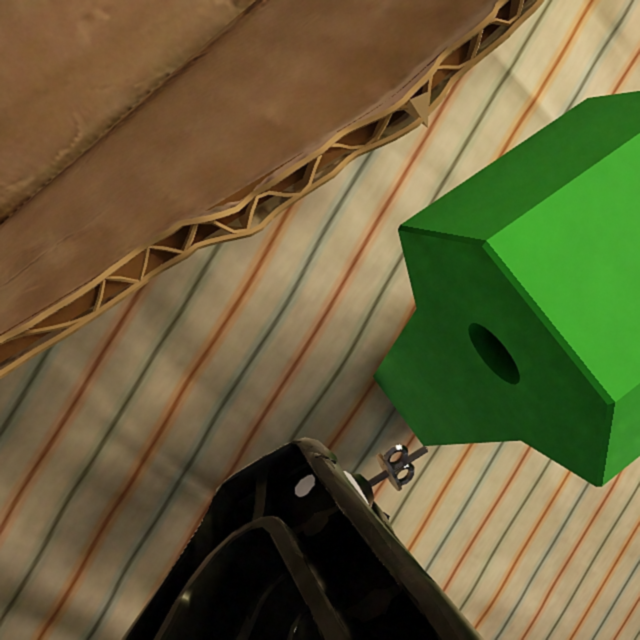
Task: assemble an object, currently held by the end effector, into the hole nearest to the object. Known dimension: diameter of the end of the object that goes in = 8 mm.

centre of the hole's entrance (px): (493,353)
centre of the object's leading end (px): (427,447)
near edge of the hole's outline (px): (503,345)
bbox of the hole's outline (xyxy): [468, 323, 519, 384]
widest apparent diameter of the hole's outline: 76 px
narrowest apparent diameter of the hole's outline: 25 px
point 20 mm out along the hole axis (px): (360,452)
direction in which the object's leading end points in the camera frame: [0.86, -0.49, 0.17]
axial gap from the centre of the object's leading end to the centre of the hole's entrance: 13.5 mm
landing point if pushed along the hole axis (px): (516,381)
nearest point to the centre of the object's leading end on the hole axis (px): (405,418)
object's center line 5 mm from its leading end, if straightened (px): (393,473)
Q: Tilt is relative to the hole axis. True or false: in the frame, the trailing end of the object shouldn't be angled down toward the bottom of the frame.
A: False
